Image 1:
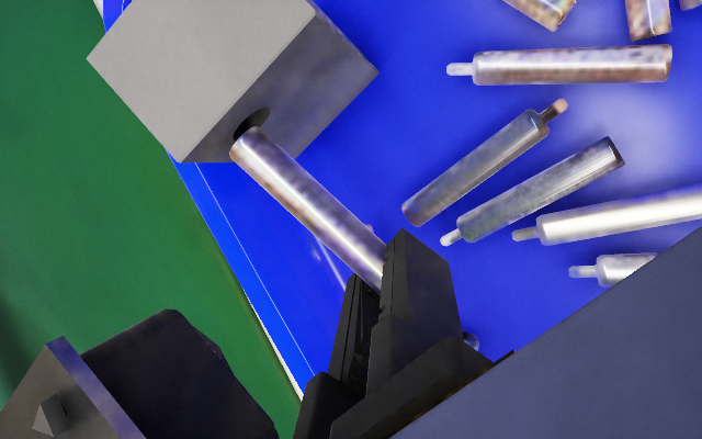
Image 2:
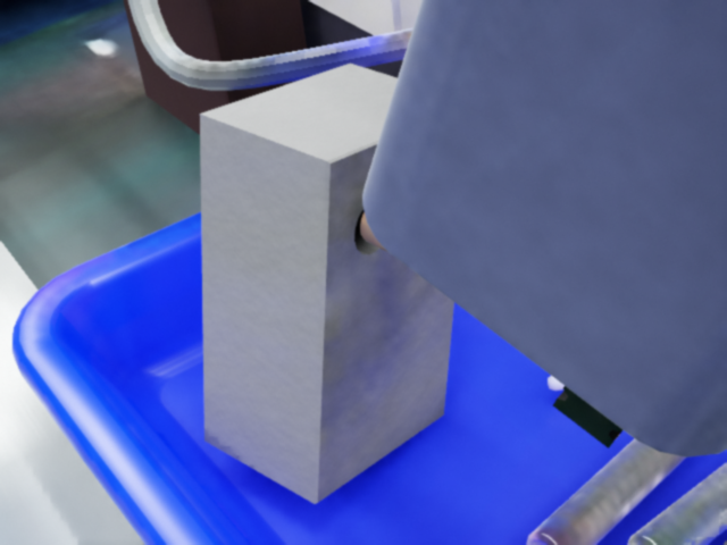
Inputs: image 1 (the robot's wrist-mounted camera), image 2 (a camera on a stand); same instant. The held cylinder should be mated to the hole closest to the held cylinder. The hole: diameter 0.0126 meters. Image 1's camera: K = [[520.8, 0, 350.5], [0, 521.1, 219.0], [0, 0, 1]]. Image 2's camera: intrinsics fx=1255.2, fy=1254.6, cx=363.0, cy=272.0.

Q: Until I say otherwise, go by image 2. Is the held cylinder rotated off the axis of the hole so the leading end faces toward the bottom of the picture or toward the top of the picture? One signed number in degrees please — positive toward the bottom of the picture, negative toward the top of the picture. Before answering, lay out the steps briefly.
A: Leading end at (375, 215)
10 mm back along its center line: (416, 235)
If it were straight, that would be at (415, 231)
The difference has a component of 3.2 px toward the bottom of the picture
At about 5.17 px/mm, that's 3.2 / 5.17 = 0.6 mm
Its back end leans asin(0.6 / 10) = 3° that way, so its leading end points toward the top of the picture
Final answer: -3

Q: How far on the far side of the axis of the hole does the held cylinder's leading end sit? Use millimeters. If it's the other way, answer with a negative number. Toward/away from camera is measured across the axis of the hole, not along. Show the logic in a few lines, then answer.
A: Image 2: leading end at (375, 215), hole at (374, 225)
Image 1: leading end at (242, 140), hole at (251, 124)
Let g be the gap along the axis, d the offset away from image 2's camera, and s the offset downward in image 2
s ≈ -1.8 mm
In image 2 it looks -0.6 mm out along the axis: 0.83 g + 0.55 d = -0.6
In image 1 it looks -4.6 mm across the axis (right is positive): 0.96 d - 0.27 s = -4.6
Solving: g = 2.8 mm, d = -5.3 mm
Final answer: -5.3

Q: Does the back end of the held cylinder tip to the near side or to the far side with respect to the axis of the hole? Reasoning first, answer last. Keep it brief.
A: If it were straight, the held cylinder would be seen about 56° from end-on
It's seen about 63° from end-on
Its back end leans 63 - 56 = 7° to the far side, so its leading end points to the near side
Final answer: far side
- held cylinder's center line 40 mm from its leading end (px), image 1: (357, 246)
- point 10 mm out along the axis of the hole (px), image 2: (413, 240)
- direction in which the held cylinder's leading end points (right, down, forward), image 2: [-0.80, -0.40, 0.44]
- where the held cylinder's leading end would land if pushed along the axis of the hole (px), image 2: (364, 211)
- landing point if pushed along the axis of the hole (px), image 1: (235, 133)

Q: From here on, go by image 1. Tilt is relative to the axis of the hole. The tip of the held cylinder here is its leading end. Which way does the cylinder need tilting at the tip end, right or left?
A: Right

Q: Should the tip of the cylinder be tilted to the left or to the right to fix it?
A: The tip should be tilted to the right.
